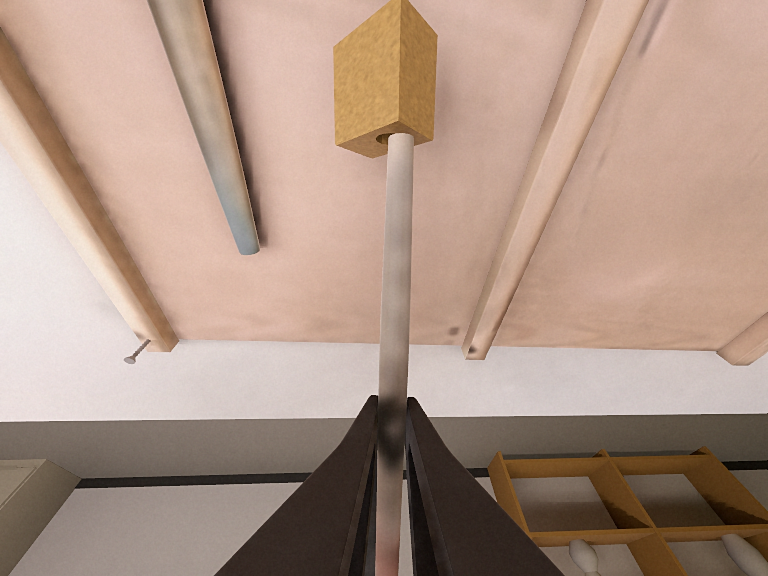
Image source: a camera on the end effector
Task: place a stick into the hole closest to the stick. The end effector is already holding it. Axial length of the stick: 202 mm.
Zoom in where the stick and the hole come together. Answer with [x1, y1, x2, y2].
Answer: [330, 100, 490, 260]
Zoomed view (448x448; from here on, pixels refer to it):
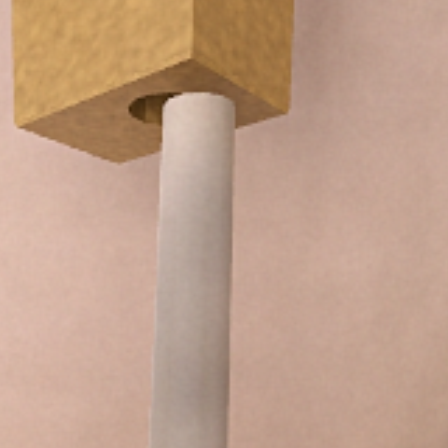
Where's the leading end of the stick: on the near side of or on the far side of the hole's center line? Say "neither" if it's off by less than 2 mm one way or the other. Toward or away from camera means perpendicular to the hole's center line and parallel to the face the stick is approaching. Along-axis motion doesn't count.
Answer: Near side
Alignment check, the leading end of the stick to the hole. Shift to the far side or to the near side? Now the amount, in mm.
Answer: Far side, 8.6 mm
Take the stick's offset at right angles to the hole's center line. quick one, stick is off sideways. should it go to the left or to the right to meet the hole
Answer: to the left
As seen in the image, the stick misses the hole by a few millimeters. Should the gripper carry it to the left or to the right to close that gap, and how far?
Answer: To the left, 3.7 mm
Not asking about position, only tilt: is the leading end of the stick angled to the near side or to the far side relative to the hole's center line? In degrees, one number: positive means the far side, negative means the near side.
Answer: -1
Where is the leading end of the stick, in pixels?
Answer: [199, 107]
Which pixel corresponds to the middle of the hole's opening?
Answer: [167, 109]
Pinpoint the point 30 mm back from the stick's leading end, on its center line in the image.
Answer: [190, 381]
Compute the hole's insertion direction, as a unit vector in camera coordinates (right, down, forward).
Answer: [0.01, -0.99, -0.16]
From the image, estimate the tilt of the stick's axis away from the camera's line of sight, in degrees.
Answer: 70°
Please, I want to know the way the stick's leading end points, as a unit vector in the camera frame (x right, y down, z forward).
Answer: [0.02, -0.98, -0.18]
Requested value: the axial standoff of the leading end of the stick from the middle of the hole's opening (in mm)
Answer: 3.0 mm
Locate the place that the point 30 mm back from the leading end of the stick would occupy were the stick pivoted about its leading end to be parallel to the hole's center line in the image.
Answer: [193, 381]
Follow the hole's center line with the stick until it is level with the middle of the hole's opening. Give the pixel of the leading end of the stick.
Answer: [200, 78]
